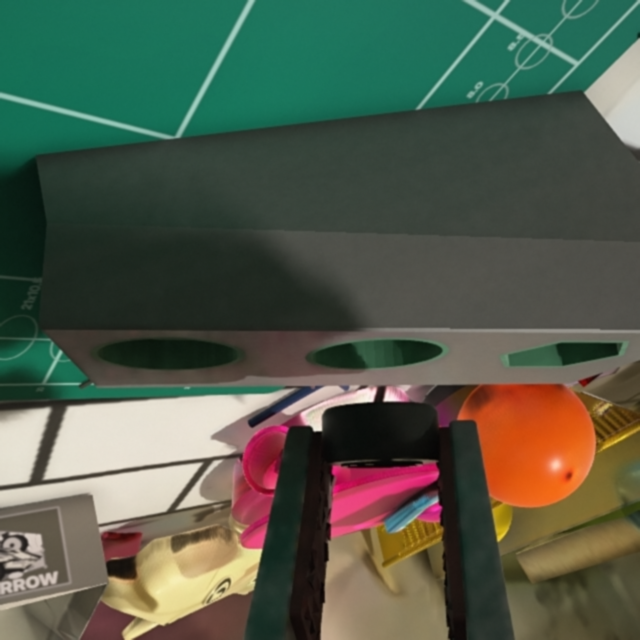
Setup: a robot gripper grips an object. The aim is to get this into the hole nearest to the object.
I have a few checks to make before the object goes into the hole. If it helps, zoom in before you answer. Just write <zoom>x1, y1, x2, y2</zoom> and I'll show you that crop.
<zoom>270, 250, 540, 520</zoom>
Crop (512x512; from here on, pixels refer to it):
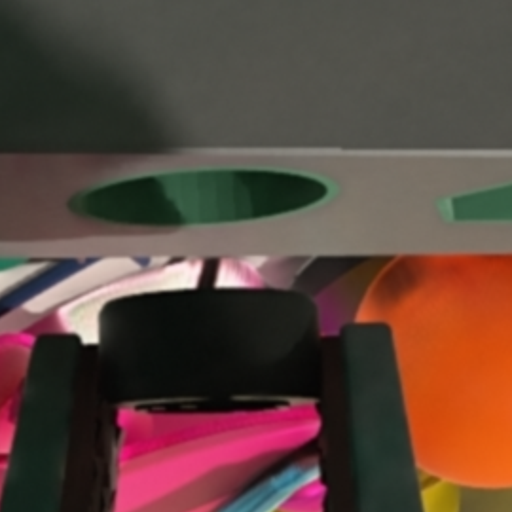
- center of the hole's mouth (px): [201, 200]
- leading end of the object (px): [207, 302]
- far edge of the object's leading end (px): [207, 316]
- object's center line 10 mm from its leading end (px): [211, 394]
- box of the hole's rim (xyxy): [78, 169, 326, 224]
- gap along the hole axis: 12 mm
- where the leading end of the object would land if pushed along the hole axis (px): [200, 193]
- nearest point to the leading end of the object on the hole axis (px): [208, 306]

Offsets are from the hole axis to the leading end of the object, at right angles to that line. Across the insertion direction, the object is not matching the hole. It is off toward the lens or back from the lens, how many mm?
Toward the lens, 3 mm.

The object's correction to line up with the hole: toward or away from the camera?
Away

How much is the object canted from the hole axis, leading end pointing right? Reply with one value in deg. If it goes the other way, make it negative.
+1

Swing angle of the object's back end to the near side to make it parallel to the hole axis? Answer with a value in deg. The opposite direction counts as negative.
0
